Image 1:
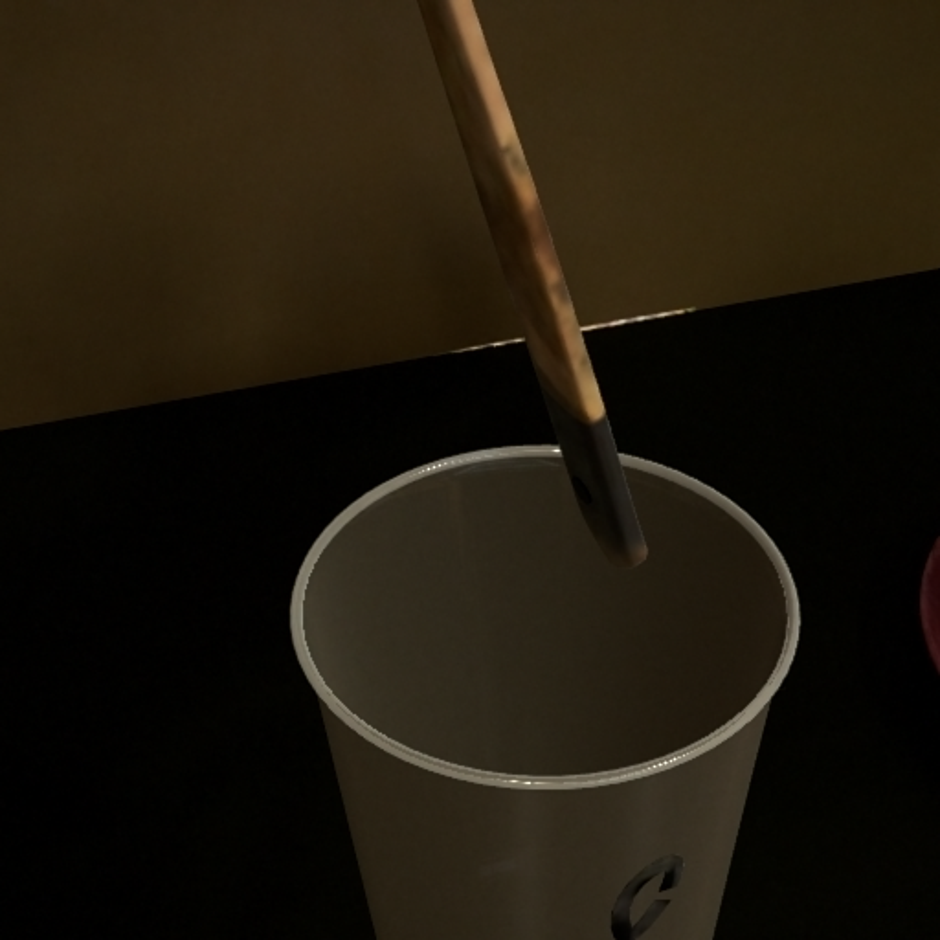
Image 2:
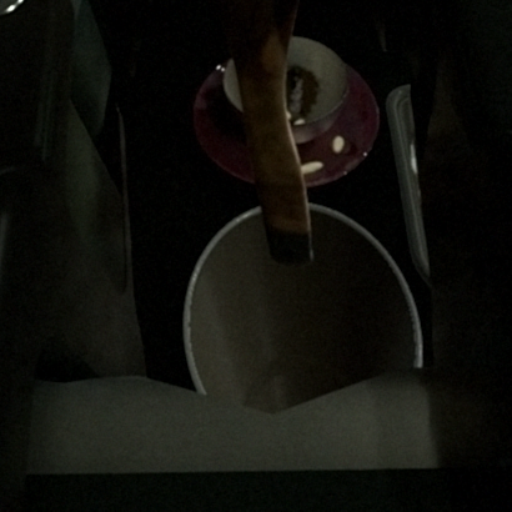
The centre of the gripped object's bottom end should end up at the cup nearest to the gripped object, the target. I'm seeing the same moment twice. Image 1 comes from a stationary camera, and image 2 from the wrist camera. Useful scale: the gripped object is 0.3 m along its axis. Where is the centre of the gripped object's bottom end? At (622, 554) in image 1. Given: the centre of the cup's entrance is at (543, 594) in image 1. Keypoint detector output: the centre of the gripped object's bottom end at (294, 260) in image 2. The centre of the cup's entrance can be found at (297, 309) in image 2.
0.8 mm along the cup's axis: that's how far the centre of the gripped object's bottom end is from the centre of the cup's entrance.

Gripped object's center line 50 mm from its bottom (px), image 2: (290, 220)
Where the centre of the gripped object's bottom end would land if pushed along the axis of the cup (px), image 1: (622, 558)
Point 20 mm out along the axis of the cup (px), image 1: (544, 514)
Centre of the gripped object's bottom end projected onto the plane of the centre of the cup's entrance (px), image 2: (294, 261)
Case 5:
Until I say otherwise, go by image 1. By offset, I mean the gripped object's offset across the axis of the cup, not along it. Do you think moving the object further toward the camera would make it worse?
No
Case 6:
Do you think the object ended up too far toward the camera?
No
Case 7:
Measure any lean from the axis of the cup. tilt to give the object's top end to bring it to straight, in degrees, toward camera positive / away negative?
-9.4°
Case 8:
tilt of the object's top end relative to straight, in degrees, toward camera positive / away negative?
+9.4°
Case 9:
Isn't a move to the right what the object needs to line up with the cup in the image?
No
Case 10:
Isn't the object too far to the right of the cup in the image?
Yes
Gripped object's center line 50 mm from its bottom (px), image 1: (569, 375)
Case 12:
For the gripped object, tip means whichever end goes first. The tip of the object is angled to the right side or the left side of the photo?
It is angled to the right side.
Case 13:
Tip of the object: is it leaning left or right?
Right.
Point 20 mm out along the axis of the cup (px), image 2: (295, 280)
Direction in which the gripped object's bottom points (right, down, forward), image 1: [0.25, 0.67, 0.70]
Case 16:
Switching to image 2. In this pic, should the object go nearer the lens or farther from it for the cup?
Nearer
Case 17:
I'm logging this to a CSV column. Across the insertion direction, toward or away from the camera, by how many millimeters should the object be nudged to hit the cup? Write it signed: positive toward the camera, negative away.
19.1
